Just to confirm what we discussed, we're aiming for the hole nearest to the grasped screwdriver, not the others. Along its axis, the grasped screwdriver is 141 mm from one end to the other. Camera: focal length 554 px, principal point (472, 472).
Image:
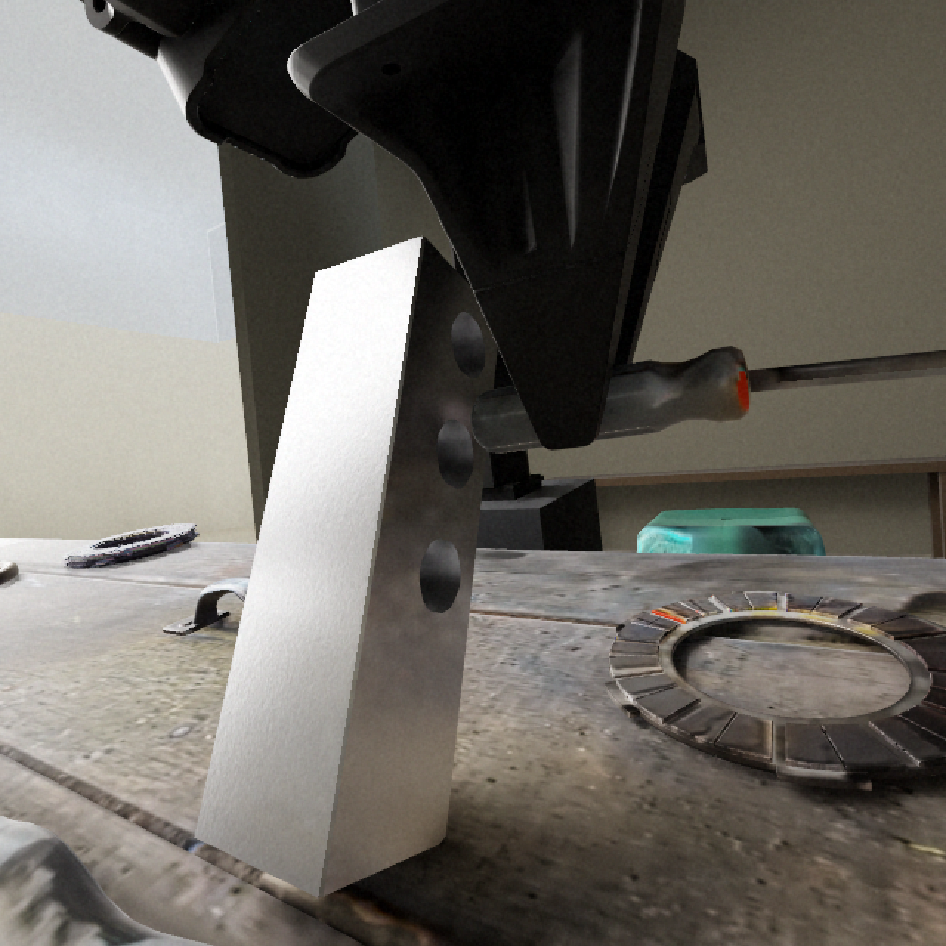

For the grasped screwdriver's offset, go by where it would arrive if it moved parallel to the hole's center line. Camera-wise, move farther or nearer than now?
Nearer
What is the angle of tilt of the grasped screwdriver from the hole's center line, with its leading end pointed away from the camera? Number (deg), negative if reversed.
-6
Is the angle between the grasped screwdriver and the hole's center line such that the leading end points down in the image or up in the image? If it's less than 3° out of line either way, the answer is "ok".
ok
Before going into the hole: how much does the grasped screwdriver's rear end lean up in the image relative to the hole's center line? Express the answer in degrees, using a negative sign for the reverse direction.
1
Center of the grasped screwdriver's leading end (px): (478, 423)
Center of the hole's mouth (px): (456, 453)
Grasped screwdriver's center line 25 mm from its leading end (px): (582, 409)
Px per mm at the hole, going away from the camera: 2.4
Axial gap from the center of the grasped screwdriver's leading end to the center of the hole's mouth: 2.7 mm
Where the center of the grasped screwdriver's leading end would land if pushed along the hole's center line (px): (468, 424)
